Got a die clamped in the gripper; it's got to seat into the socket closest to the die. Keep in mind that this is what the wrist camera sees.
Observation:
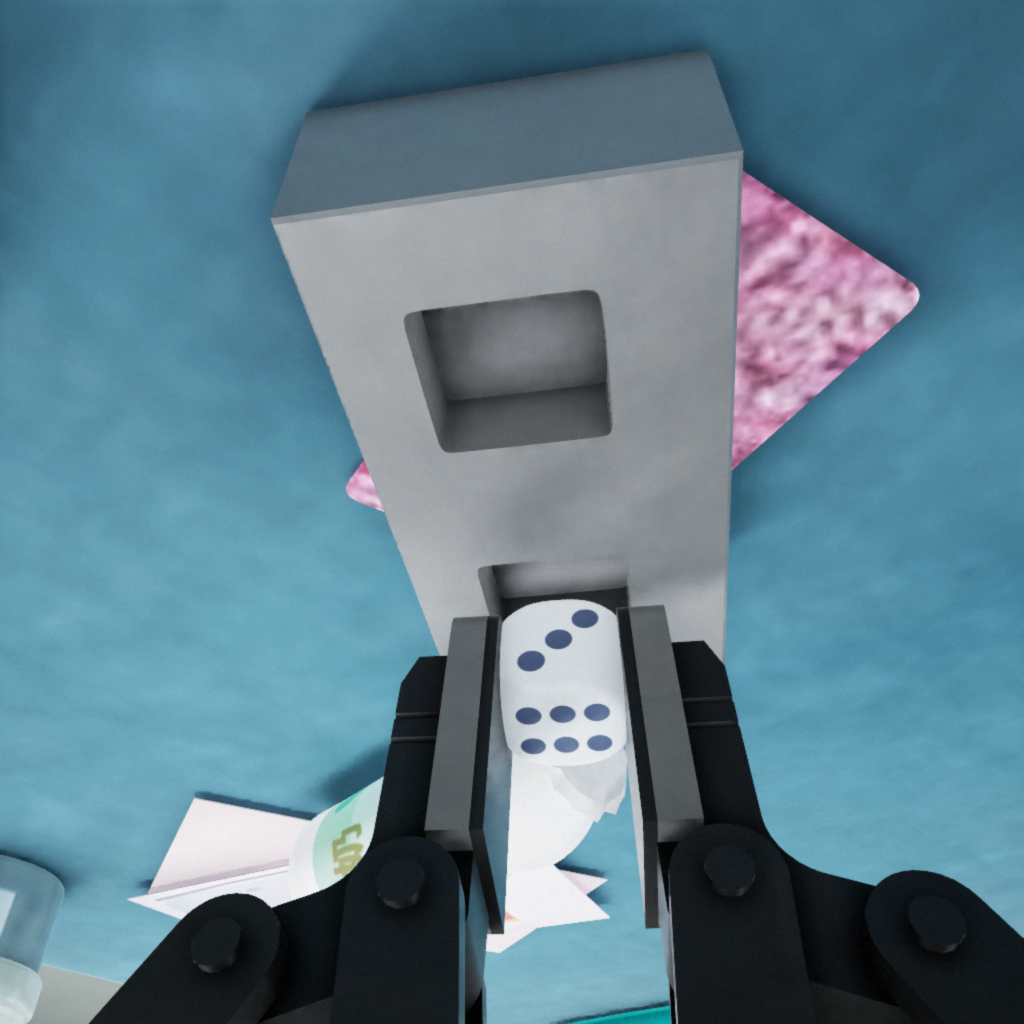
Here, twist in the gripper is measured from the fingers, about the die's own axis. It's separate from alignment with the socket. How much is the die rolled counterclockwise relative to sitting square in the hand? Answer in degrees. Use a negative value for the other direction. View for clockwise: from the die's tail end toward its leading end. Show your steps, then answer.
Across its leading end, its midline runs from x=504, y=642 to x=617, y=633
Square in the fingers, that would run from x=504, y=641 to x=617, y=633
So it's rolled about 1° counterclockwise
Final answer: 1
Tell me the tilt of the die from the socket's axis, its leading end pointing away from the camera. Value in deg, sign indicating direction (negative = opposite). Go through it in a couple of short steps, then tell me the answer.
If it were straight, the die would be seen about 56° from end-on
It's seen about 45° from end-on
Its tail end leans 56 - 45 = 11° closer to the camera, so its leading end points farther from the camera
Final answer: 11
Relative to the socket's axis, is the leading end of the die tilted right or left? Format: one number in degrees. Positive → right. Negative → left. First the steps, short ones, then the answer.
Leading end at x=561, y=637
10 mm back along its center line: x=563, y=687
If it were straight, that would be at x=563, y=694
The difference has a component of 0.8 px right
At about 6.84 px/mm, that's 0.8 / 6.84 = 0.1 mm
Its tail end leans asin(0.1 / 10) = 1° that way, so its leading end points left
Final answer: -1
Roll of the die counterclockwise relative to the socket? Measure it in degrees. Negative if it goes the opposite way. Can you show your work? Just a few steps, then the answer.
Across its leading end, its midline runs from x=504, y=642 to x=617, y=633
Matched to the socket, that would run from x=504, y=643 to x=617, y=631
So it's rolled about 2° clockwise
Final answer: -2
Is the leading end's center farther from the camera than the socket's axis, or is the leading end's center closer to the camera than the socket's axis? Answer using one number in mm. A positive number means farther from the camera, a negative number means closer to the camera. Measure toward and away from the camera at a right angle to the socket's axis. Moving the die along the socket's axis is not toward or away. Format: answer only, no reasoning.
-3.0
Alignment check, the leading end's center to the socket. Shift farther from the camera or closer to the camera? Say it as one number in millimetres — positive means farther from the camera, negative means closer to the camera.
3.0
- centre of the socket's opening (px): x=558, y=604
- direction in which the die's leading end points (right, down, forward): [0.00, -0.60, 0.80]
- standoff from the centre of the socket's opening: 8.7 mm
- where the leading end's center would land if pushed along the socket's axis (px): x=559, y=592
